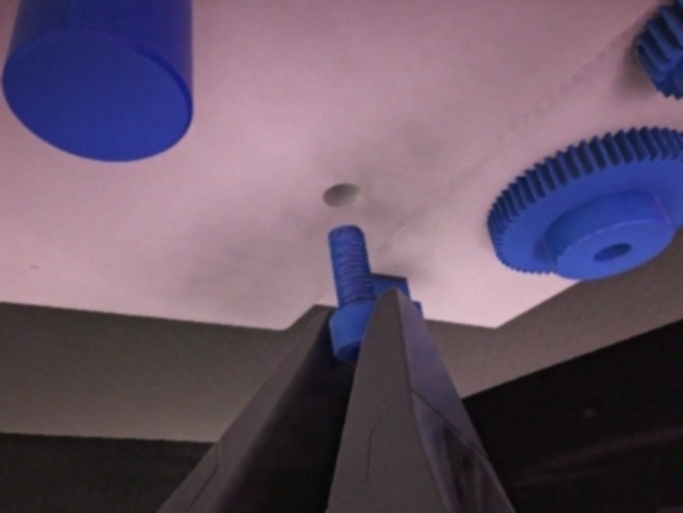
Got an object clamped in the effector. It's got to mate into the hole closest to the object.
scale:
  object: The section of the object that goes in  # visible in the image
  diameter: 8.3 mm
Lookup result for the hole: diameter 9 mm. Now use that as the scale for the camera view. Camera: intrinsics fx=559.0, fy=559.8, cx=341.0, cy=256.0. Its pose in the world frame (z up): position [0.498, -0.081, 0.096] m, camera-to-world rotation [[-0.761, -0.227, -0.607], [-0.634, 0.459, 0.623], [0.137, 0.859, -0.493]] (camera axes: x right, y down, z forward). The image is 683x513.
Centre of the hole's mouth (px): (342, 196)
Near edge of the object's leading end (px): (344, 225)
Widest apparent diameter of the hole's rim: 38 px
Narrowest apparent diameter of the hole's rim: 23 px
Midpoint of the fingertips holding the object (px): (370, 306)
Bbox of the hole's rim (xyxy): [323, 184, 361, 207]
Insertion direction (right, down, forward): [-0.14, -0.86, 0.49]
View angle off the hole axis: 54°
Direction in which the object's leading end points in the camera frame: [-0.15, -0.85, 0.50]
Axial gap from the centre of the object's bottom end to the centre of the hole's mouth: 9 mm
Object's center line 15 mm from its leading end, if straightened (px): (355, 293)
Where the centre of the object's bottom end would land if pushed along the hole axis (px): (340, 202)
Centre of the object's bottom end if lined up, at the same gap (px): (348, 228)

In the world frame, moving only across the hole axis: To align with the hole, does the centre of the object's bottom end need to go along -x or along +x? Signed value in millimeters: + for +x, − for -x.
1

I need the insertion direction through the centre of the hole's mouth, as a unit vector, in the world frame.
[0.00, 0.00, -1.00]

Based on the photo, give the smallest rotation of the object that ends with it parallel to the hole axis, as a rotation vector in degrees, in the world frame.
[-1, 0, 0]

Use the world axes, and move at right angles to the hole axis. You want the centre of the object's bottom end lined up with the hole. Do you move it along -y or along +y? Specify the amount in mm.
2 mm -y

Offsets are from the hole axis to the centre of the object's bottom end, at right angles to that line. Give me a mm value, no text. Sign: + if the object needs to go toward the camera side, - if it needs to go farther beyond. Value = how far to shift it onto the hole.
2
